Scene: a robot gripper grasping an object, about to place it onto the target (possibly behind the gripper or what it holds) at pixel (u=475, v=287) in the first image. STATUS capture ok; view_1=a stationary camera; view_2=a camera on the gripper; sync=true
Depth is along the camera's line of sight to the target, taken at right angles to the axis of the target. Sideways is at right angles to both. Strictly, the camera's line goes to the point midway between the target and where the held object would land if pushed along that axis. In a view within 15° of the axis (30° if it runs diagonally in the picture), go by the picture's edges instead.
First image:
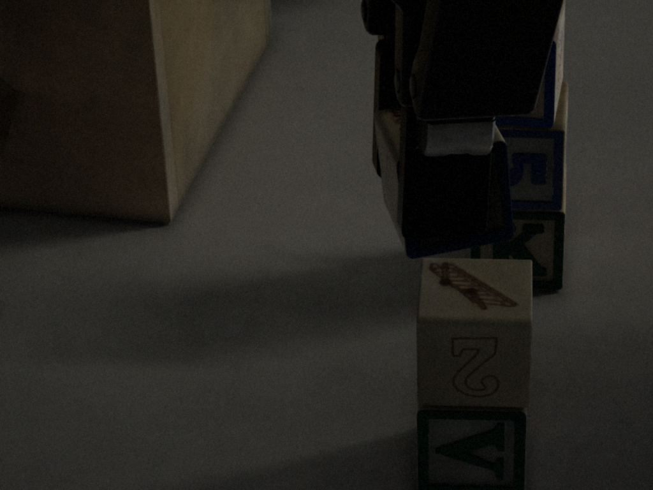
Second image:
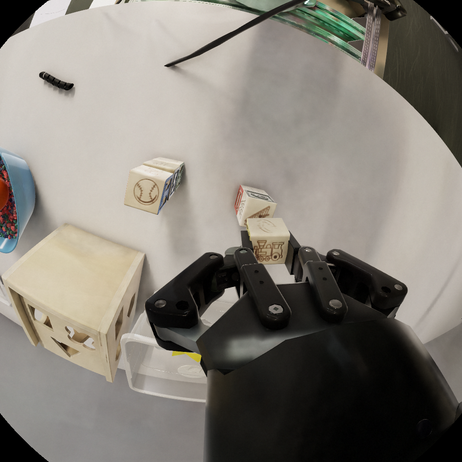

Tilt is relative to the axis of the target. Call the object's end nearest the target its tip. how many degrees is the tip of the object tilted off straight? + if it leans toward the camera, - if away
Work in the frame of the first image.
+3°

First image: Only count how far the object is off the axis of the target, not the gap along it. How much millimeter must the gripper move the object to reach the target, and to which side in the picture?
7.3 mm to the right

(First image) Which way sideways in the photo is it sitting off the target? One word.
left

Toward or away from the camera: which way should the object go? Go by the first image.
Away from the camera

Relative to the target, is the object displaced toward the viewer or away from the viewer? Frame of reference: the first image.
Toward the viewer

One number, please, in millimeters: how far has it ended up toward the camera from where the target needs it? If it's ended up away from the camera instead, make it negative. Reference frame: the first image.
+1.7 mm

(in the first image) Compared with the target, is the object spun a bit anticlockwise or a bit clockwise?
anticlockwise

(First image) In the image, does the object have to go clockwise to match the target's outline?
Yes.

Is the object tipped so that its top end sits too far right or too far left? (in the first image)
left

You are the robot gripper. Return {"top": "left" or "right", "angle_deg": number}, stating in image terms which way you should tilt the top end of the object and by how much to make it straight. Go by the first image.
{"top": "right", "angle_deg": 5}

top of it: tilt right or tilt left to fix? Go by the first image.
right
